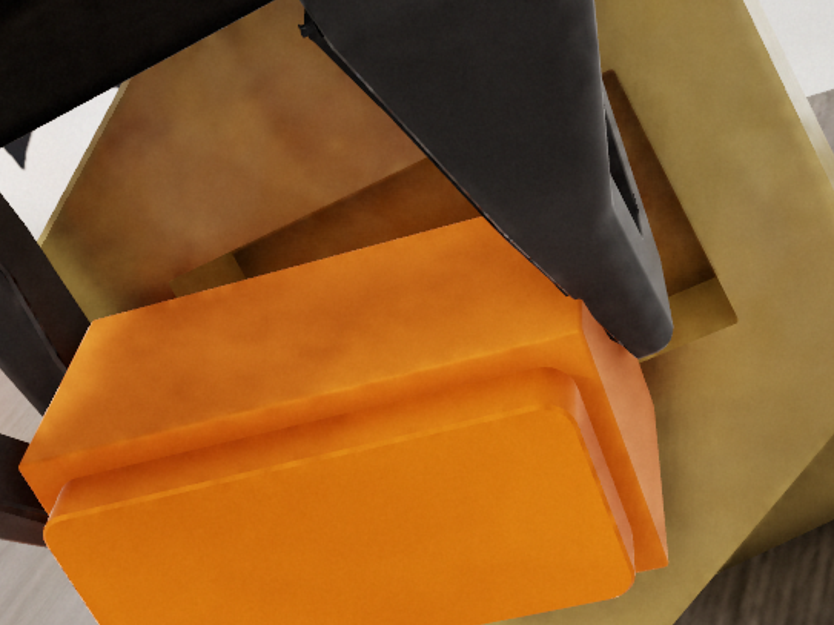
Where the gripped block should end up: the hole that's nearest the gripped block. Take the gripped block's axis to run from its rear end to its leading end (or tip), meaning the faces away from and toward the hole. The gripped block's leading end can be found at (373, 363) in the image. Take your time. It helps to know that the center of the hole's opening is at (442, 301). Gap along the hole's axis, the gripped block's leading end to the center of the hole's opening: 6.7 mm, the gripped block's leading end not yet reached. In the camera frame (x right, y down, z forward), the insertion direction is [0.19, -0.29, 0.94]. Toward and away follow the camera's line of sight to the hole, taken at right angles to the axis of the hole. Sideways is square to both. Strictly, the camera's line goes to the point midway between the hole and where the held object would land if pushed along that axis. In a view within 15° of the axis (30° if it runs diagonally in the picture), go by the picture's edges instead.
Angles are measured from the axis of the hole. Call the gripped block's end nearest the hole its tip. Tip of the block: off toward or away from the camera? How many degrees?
Toward, 8.6°
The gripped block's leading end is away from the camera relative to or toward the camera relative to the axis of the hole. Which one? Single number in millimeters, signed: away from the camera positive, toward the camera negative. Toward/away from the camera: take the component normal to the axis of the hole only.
9
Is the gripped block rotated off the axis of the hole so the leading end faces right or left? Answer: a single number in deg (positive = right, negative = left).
-12.3
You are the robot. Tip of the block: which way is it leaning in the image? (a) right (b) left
b
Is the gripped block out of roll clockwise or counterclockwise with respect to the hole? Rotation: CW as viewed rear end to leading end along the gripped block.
clockwise
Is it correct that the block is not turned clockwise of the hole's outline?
No
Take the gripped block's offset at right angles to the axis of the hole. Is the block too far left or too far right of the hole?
left
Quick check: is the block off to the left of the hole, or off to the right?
It's off to the left.
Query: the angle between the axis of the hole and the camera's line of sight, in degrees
23.7 degrees
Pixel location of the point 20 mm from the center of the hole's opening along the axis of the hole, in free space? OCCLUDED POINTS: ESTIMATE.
(409, 361)
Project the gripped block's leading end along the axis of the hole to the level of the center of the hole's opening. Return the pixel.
(386, 343)
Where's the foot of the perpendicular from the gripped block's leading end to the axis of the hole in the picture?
(432, 320)
